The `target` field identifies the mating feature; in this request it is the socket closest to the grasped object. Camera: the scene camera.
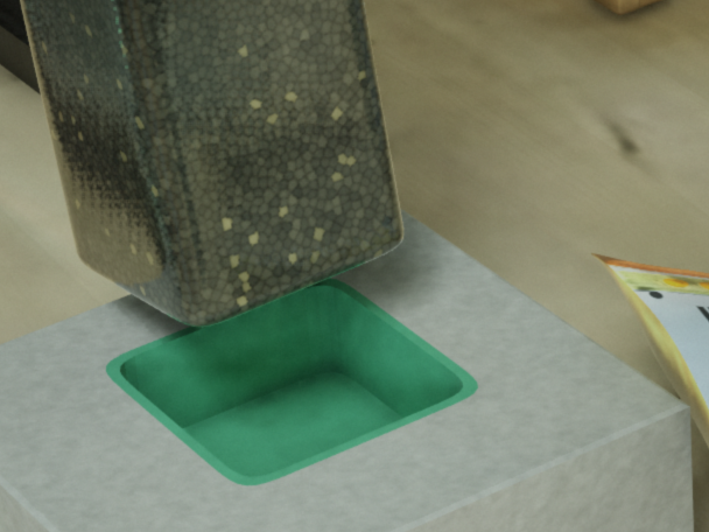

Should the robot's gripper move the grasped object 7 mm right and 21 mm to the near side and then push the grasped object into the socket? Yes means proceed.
No. Swing the grasped object's tail end 5° right and 6° to the near side, pivoting on its leading end. Then make that move, and push it straight in.

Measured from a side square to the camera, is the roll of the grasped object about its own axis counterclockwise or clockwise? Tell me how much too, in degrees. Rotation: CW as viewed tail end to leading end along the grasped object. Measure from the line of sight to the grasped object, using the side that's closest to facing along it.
counterclockwise, 26°

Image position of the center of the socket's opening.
(289, 376)

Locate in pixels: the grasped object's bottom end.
(240, 255)

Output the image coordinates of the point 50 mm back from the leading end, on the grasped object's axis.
(194, 24)

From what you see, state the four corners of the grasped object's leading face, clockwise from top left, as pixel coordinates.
(72, 264), (280, 181), (414, 246), (197, 337)

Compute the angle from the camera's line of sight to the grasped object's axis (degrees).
67°

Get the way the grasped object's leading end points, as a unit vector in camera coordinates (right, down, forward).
[0.17, 0.89, 0.43]

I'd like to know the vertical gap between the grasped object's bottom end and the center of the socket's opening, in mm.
17 mm

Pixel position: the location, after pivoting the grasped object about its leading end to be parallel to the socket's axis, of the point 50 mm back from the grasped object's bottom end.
(216, 32)

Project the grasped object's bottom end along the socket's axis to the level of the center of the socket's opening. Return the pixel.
(248, 326)

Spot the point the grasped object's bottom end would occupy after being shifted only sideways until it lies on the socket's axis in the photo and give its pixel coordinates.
(281, 304)
